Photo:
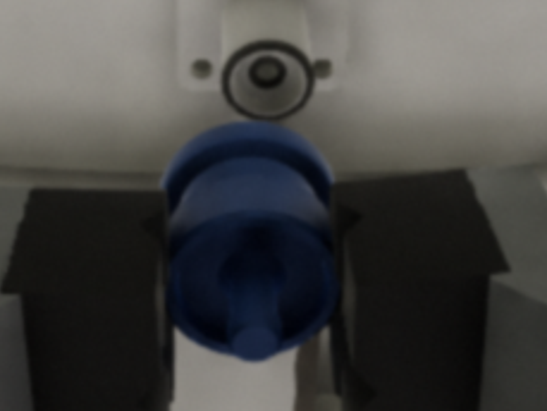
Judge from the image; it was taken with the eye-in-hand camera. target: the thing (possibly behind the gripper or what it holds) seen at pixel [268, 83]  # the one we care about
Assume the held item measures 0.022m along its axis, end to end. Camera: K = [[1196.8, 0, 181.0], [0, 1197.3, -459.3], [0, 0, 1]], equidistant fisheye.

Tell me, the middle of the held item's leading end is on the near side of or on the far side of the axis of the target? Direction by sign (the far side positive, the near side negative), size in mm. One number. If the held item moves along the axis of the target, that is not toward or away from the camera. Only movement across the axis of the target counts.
5

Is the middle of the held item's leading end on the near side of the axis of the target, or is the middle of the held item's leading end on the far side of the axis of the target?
far side

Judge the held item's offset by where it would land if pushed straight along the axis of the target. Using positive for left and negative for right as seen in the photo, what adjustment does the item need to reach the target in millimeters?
-2 mm

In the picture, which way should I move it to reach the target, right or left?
right

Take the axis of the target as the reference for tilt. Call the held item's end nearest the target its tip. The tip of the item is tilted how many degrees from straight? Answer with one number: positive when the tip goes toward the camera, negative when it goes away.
-4°

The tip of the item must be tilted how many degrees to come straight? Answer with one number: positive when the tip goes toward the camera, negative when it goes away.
+4°

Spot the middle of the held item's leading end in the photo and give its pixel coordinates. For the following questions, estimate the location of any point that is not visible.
(247, 194)

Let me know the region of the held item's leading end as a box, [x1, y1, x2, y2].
[159, 118, 334, 265]

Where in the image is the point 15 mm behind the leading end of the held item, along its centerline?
(252, 288)

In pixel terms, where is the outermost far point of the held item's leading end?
(250, 265)

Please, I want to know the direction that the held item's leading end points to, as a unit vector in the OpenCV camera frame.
[0.03, 0.05, 1.00]

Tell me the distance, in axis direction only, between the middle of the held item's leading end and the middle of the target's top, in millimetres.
10

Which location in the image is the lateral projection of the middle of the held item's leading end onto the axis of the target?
(272, 140)

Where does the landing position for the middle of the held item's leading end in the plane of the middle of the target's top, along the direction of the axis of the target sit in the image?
(245, 135)

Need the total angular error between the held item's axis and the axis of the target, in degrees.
4
